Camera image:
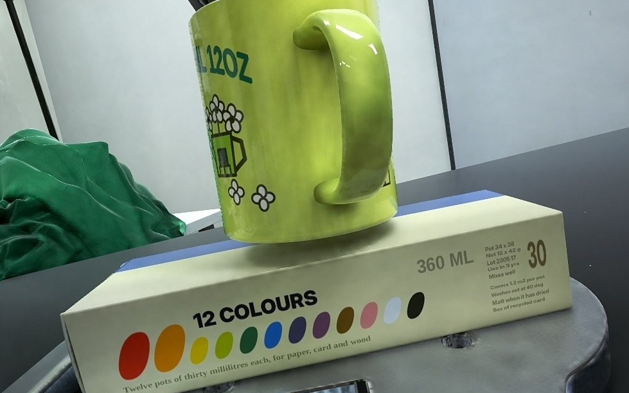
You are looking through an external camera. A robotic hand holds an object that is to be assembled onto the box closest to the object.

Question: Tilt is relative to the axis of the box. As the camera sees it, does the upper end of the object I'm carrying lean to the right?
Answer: Yes

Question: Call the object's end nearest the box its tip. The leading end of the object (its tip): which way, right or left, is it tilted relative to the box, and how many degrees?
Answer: Left, 3°

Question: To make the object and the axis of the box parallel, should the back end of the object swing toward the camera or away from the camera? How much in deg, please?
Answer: 1° toward

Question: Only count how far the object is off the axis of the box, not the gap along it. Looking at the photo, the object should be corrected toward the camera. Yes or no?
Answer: Yes

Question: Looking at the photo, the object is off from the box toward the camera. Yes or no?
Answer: No

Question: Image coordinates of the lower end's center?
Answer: (312, 220)

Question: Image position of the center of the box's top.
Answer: (314, 239)

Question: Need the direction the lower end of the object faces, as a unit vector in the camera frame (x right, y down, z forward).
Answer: [0.13, 0.98, 0.13]

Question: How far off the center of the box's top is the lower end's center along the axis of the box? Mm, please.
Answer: 8.3 mm
